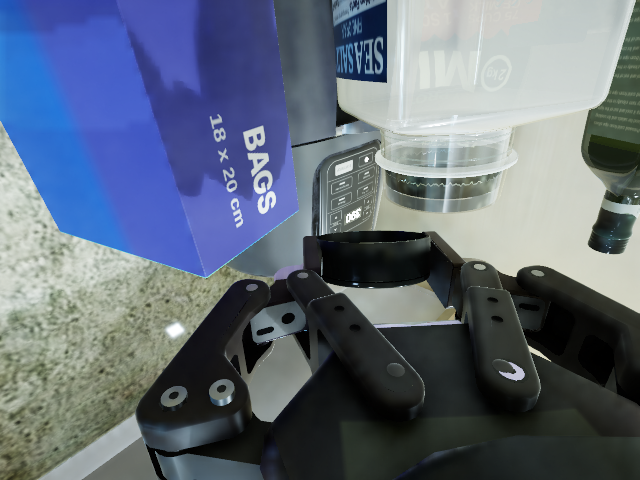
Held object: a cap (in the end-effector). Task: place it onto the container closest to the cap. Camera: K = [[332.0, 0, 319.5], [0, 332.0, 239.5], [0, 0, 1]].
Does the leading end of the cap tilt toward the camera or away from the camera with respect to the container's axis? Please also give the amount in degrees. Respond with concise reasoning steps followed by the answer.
Leading end at (371, 235)
10 mm back along its center line: (371, 256)
If it were straight, that would be at (371, 253)
The difference has a component of 3.9 px toward the camera
At about 1.06 px/mm, that's 3.9 / 1.06 = 3.7 mm
Its tail end leans asin(3.7 / 10) = 22° that way, so its leading end points away from the camera
Answer: away, 22°
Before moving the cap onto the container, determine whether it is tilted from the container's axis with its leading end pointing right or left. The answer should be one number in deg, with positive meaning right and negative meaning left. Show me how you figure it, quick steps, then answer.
Leading end at (371, 235)
10 mm back along its center line: (371, 256)
If it were straight, that would be at (371, 253)
The difference has a component of 0.7 px right
At about 2.03 px/mm, that's 0.7 / 2.03 = 0.3 mm
Its tail end leans asin(0.3 / 10) = 2° that way, so its leading end points left
Answer: -2
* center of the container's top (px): (439, 191)
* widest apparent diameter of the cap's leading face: 115 px
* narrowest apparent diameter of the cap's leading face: 13 px
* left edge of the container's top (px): (382, 191)
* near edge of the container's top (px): (443, 214)
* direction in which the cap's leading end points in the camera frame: [-0.03, -0.99, -0.12]
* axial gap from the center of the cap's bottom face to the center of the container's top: 21.5 mm
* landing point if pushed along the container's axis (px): (370, 194)
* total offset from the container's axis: 30.1 mm
